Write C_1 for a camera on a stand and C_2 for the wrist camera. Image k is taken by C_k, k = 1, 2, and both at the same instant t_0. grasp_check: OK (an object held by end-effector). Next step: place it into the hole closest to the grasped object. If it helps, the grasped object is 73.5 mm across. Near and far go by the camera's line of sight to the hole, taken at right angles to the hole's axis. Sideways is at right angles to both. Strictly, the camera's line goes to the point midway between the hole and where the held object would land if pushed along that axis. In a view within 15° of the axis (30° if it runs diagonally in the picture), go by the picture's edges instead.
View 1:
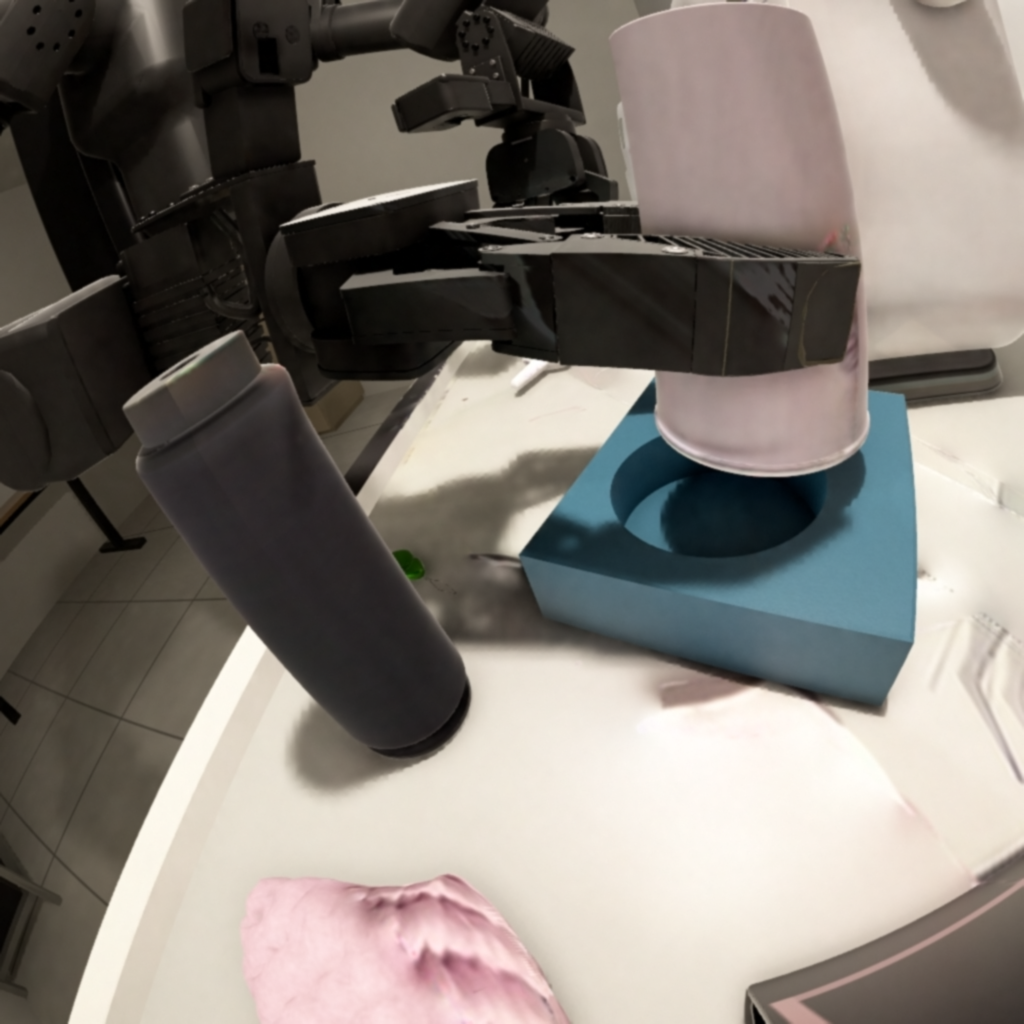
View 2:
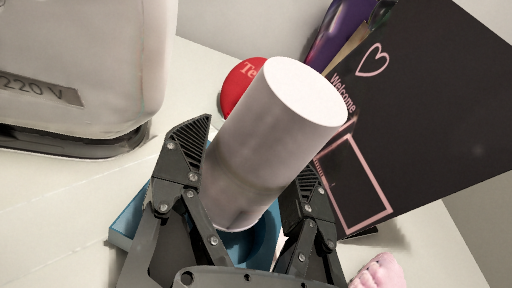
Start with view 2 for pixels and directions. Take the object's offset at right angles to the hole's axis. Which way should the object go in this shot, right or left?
It should go right.

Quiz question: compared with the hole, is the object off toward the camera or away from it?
Away from it

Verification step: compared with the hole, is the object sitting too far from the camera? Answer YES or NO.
YES

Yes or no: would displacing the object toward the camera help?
Yes
